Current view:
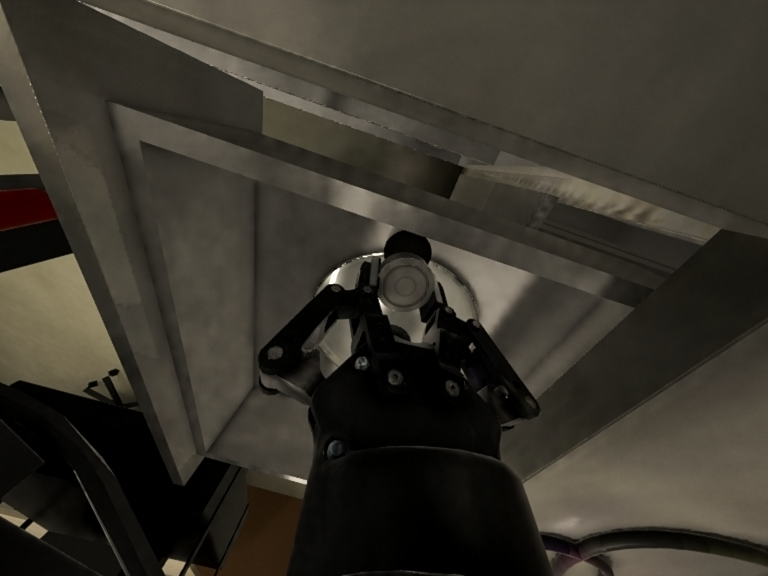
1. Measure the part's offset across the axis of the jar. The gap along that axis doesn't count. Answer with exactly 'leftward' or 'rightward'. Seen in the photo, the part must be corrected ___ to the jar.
rightward
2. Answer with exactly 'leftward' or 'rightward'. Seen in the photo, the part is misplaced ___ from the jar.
leftward
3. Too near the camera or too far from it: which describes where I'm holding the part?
Too far from it.
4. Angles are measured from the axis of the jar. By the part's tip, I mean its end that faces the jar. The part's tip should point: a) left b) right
b
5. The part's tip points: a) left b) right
a
